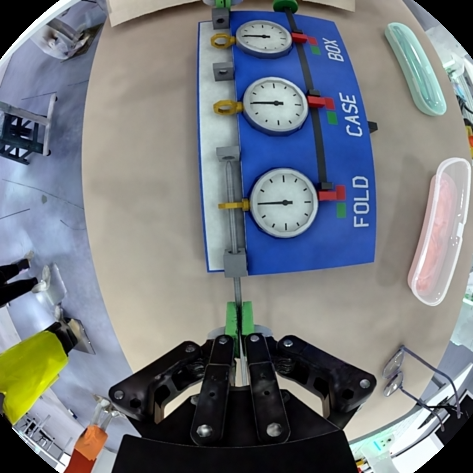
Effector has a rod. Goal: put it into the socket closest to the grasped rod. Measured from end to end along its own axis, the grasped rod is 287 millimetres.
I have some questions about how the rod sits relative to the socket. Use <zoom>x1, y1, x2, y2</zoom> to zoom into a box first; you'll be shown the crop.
<zoom>170, 130, 270, 230</zoom>
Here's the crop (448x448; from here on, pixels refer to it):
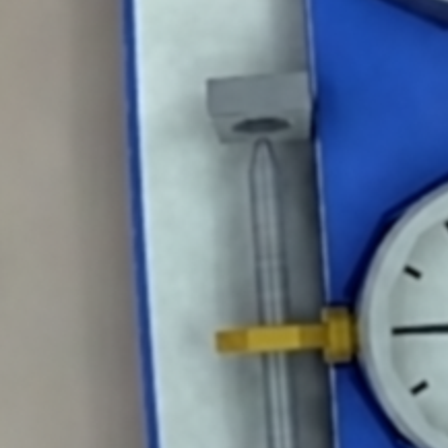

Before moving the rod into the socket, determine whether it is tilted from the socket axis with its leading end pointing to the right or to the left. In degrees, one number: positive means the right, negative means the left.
-0.6

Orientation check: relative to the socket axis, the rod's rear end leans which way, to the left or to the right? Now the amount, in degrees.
0.6° right

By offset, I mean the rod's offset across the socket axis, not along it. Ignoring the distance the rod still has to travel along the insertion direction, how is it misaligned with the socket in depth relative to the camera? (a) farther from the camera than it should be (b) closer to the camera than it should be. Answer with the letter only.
b

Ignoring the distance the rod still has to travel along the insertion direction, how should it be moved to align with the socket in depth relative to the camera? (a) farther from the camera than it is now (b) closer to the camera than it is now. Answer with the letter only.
a

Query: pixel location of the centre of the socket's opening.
(261, 124)

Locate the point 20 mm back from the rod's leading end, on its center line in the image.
(271, 269)

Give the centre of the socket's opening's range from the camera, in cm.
14.2 cm

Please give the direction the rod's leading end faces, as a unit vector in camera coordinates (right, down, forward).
[-0.07, -0.99, -0.16]

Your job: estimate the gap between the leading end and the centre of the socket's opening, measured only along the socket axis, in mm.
2.8

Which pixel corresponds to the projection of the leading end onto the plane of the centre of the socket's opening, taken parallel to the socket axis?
(261, 121)

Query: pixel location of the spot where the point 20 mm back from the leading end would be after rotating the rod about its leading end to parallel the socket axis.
(269, 269)
